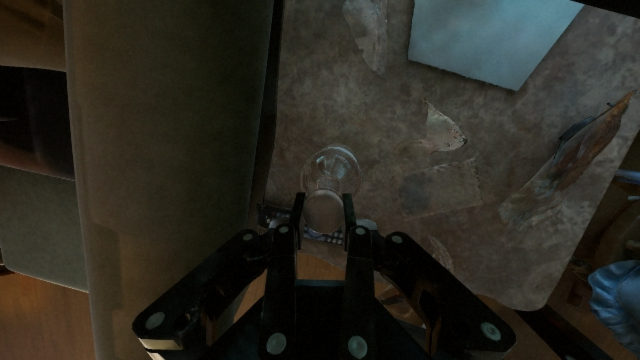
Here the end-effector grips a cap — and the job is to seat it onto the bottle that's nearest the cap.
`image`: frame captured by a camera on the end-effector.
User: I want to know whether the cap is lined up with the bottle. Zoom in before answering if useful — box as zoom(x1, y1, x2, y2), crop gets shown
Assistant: zoom(270, 160, 370, 260)
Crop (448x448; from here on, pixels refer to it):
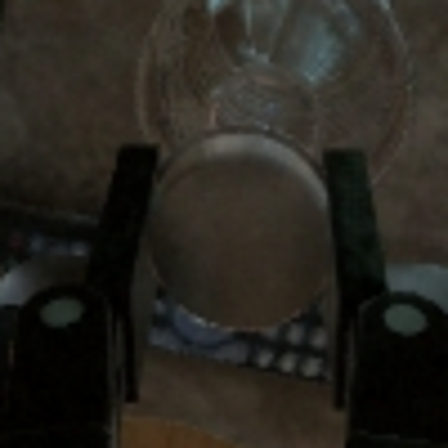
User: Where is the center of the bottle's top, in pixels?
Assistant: [261, 136]
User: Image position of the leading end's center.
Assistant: [242, 213]
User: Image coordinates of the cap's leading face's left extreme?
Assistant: [151, 189]
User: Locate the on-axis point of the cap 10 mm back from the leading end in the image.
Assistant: [236, 234]
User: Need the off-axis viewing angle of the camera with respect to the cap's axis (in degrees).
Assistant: 20°
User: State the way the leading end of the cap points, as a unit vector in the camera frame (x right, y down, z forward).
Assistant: [0.10, -0.20, 0.97]
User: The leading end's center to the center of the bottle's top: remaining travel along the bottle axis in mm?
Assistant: Unclear at this size: roughly 22 to 41 mm. A closer look would help.
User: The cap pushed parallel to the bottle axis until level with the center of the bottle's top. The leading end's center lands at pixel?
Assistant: [256, 157]
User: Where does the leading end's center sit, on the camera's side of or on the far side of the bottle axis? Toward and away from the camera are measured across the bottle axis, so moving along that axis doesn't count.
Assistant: far side
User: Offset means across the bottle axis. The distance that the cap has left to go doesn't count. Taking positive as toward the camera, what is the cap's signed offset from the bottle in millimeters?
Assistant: -4.4 mm
